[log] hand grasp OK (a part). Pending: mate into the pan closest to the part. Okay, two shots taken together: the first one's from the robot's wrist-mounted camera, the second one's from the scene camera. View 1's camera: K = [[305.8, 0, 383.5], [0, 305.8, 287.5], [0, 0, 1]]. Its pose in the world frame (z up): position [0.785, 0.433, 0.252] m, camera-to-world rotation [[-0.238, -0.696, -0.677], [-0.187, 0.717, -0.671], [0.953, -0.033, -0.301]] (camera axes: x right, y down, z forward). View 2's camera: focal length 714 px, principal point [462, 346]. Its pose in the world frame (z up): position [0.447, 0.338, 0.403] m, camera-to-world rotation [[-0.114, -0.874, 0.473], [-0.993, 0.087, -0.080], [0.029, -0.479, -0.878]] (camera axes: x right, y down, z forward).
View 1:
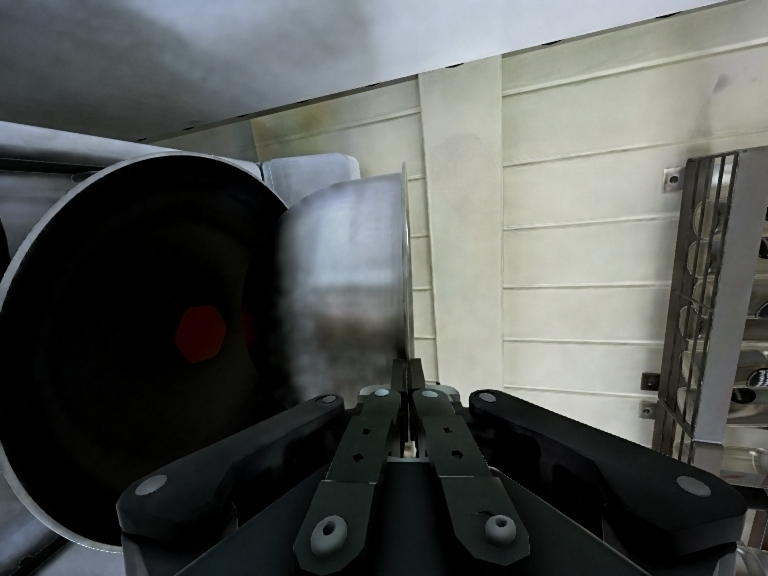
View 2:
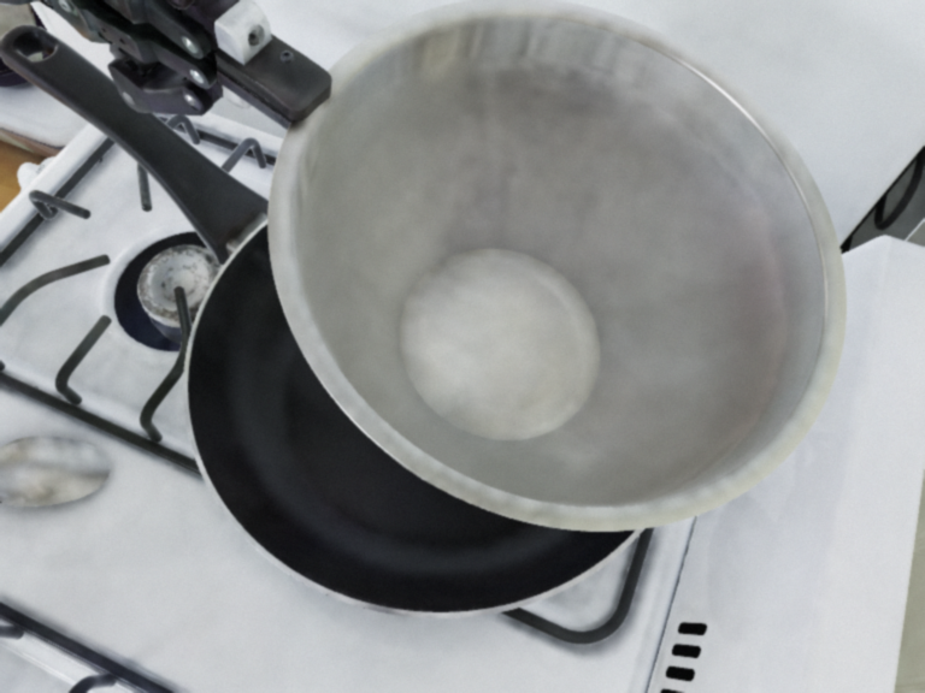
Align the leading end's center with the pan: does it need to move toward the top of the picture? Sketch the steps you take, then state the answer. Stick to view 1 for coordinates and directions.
Leading end at [276, 308], pan at [243, 333]
Gap along the axis ≈ 12.9 mm
Pushed straight in, it lands at [263, 308]
Its miss has a component of 24.9 px toward the top of the picture
Scale that way ≈ 1.22 px/mm
Offset = 24.9 / 1.22 = 20.4 mm
Final answer: No

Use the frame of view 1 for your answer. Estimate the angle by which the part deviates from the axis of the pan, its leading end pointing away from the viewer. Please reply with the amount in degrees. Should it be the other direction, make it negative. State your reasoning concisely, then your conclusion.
If it were straight, the part would be seen about 53° from end-on
It's seen about 65° from end-on
Its rear end leans 65 - 53 = 12° away from the viewer, so its leading end points toward the viewer
Final answer: -12

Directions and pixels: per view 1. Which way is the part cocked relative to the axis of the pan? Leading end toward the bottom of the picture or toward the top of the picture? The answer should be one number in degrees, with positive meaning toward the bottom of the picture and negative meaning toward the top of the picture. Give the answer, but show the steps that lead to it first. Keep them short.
Leading end at [276, 308]
50 mm back along its center line: [333, 306]
If it were straight, that would be at [328, 307]
The difference has a component of 1.2 px toward the top of the picture
At about 1.23 px/mm, that's 1.2 / 1.23 = 1.0 mm
Its rear end leans asin(1.0 / 50) = 1° that way, so its leading end points toward the bottom of the picture
Final answer: 1

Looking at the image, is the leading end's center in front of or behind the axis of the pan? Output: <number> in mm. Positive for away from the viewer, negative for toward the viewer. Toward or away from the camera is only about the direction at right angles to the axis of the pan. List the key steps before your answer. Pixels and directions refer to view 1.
View 1: leading end at [276, 308], pan at [243, 333]
View 2: leading end at [501, 340], pan at [443, 349]
Let g be the gap along the axis, d the offset away from view 1's camera, and s the offset downward in view 1
s ≈ -20.4 mm
In view 1 it looks 23.4 mm out along the axis: 0.74 g + 0.67 d + 0.03 s = 23.4
In view 2 it looks 5.3 mm out along the axis: 0.47 g - 0.62 d - 0.62 s = 5.3
Solving: g = 12.9 mm, d = 21.6 mm
Final answer: 21.6
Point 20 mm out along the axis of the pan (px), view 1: [264, 333]
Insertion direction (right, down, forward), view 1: [-0.95, 0.03, 0.30]
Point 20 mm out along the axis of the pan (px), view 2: [443, 330]
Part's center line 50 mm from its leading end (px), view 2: [528, 299]
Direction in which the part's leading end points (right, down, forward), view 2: [-0.18, 0.35, 0.92]
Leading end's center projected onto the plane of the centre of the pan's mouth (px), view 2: [499, 352]

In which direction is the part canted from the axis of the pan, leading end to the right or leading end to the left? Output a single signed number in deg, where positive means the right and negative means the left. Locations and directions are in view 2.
-10

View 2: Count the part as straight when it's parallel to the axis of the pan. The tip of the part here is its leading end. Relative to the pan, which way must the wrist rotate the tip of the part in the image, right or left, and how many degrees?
Right, 10 degrees
